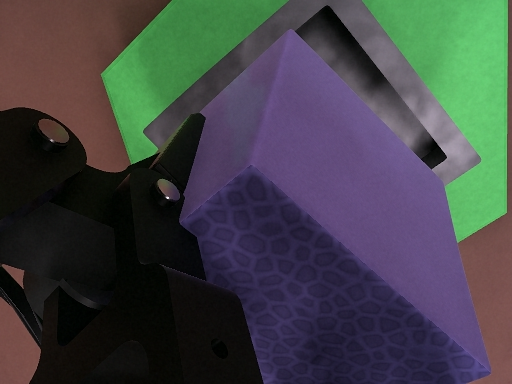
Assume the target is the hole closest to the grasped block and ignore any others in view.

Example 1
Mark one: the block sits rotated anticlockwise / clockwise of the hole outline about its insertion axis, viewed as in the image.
anticlockwise
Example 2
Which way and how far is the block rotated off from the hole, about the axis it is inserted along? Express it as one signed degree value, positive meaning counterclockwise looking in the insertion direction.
+4.2°
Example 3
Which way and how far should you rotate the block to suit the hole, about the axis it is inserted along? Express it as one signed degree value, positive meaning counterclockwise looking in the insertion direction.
-4.2°
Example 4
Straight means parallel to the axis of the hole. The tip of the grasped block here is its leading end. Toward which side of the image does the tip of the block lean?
Right
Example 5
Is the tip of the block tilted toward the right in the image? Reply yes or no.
yes
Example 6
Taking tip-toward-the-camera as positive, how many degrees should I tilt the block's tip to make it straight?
-10.7 degrees
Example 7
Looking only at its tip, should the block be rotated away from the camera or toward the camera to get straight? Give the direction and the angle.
Away from the camera, 10.7°
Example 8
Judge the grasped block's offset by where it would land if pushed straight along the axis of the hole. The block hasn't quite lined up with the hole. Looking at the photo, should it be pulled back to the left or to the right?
It should be pulled back to the right.
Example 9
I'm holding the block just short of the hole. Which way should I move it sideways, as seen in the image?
Right.
